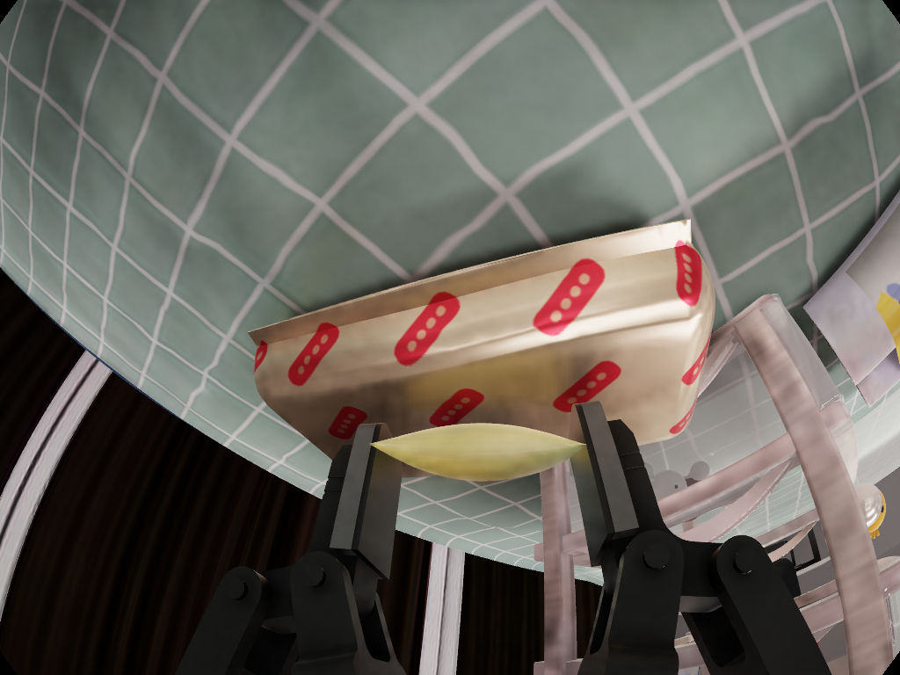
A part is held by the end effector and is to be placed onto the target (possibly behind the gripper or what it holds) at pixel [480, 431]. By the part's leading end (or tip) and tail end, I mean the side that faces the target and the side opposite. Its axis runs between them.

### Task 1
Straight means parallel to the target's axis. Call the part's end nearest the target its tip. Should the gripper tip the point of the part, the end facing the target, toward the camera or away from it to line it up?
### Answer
Away from it
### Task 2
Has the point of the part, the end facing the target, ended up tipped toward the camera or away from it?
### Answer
Toward the camera
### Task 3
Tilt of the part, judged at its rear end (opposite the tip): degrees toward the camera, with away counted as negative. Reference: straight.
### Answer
-25°
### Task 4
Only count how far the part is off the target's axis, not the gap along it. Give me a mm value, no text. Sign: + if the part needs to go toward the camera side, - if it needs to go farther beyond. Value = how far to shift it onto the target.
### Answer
-19.1
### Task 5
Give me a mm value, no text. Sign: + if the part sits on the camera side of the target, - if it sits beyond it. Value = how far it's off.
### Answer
19.1
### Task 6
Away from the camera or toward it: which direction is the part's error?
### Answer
Toward the camera.
